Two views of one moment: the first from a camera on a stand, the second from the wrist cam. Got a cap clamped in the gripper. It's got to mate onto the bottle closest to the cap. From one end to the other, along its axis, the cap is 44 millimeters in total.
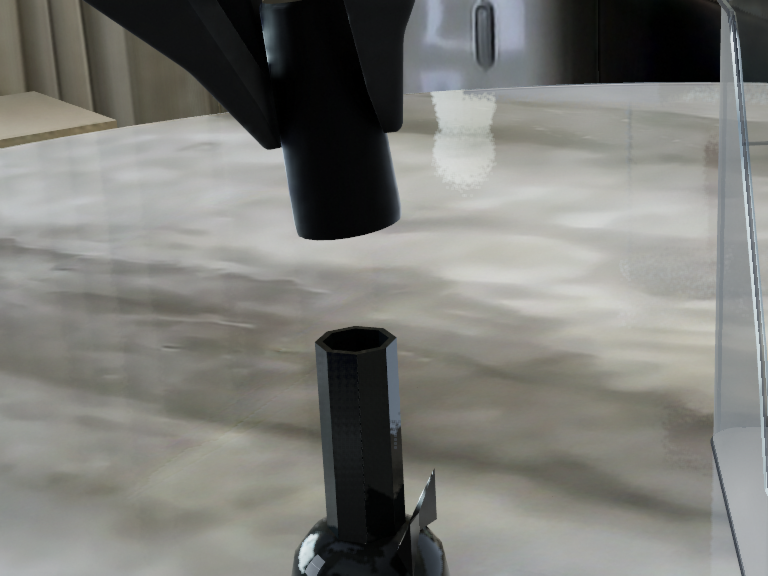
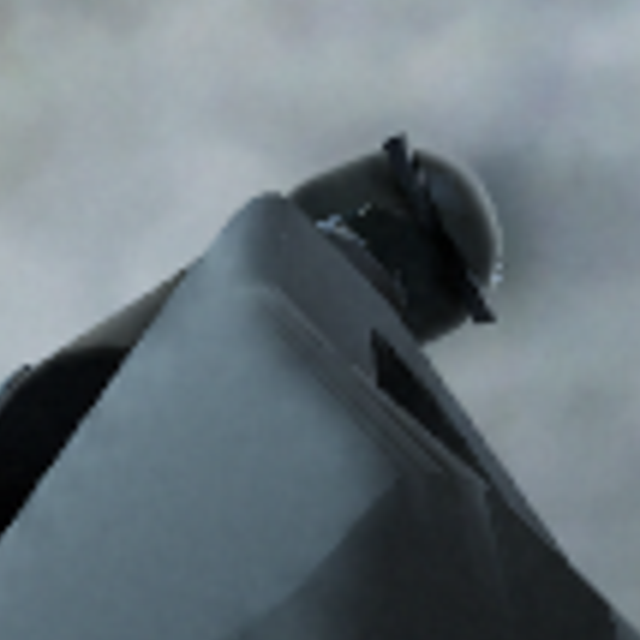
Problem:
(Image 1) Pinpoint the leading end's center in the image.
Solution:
[349, 223]
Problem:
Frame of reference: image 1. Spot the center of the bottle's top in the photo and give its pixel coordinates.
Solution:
[355, 339]
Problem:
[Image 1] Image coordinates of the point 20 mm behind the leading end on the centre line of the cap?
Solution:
[330, 121]
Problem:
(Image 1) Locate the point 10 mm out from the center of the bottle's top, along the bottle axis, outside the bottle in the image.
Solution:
[352, 291]
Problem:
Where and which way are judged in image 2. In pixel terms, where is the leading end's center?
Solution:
[294, 338]
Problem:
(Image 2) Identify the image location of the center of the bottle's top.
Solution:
[329, 307]
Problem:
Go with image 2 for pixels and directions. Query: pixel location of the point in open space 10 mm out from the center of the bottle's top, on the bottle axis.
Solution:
[316, 320]
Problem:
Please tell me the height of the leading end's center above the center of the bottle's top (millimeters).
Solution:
23.6
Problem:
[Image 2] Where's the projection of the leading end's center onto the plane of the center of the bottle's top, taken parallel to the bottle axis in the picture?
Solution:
[329, 304]
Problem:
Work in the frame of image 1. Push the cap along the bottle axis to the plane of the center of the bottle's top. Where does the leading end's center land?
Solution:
[356, 339]
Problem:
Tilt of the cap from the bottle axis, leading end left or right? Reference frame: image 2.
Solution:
Right
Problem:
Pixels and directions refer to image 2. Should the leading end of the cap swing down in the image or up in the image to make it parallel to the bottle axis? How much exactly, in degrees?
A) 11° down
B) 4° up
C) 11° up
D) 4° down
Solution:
D
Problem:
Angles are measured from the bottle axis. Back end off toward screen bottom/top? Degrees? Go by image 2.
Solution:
Toward screen bottom, 4°
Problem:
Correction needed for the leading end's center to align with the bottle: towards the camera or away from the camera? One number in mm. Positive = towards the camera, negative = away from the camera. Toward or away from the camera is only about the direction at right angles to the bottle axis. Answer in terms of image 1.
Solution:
0.2
